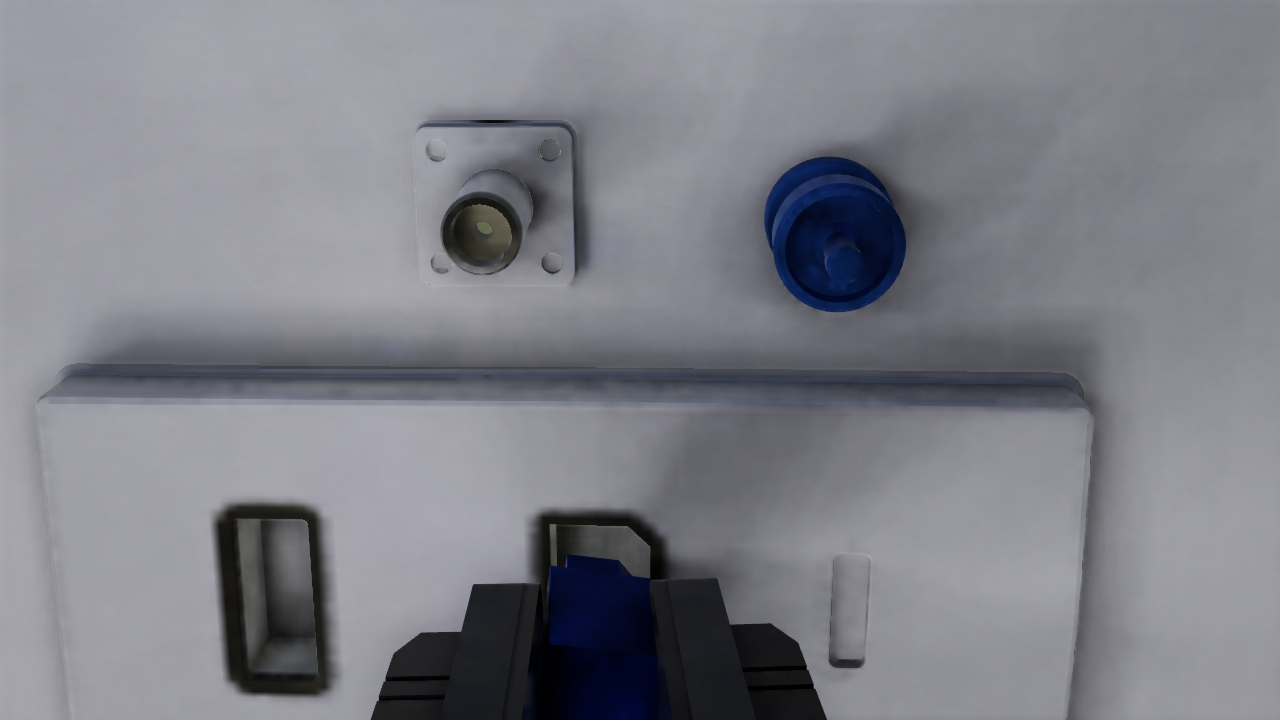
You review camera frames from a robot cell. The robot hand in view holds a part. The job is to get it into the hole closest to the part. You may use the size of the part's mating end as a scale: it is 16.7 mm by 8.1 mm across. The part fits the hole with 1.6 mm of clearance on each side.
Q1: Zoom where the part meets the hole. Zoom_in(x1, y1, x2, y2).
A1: zoom_in(420, 380, 760, 720)
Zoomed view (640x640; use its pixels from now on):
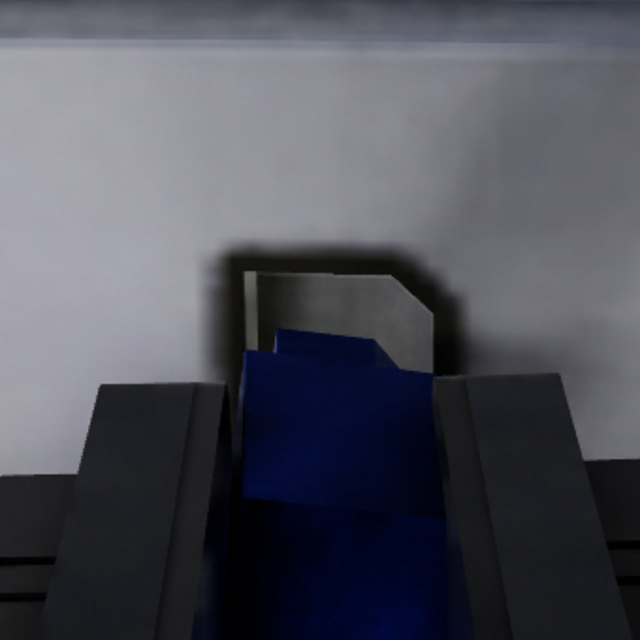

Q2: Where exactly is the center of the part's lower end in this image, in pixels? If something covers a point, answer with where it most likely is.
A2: (324, 462)

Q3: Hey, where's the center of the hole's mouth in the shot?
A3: (339, 427)

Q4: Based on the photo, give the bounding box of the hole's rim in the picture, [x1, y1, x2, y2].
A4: [242, 273, 434, 575]

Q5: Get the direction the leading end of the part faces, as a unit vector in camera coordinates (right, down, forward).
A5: [-0.05, -0.29, 0.95]

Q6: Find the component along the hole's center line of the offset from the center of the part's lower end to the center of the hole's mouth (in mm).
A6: 3.7 mm

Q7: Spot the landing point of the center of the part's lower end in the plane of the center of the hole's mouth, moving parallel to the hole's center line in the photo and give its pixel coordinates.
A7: (327, 434)

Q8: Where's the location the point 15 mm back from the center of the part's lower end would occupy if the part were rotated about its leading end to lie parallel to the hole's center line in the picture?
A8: (309, 587)

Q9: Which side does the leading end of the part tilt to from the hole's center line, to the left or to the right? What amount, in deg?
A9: Left, 4.1°

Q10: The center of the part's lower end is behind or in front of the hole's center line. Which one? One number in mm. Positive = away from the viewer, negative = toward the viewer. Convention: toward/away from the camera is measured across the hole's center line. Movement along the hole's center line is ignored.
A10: +0.6

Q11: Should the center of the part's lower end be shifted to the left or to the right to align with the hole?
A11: Right

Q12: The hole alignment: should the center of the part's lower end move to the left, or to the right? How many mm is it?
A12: Right, 0.7 mm

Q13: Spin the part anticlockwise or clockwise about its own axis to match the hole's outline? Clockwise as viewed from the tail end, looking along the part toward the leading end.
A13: Anticlockwise

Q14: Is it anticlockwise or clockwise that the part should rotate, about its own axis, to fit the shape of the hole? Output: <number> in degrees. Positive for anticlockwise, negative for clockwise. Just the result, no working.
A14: +8.1
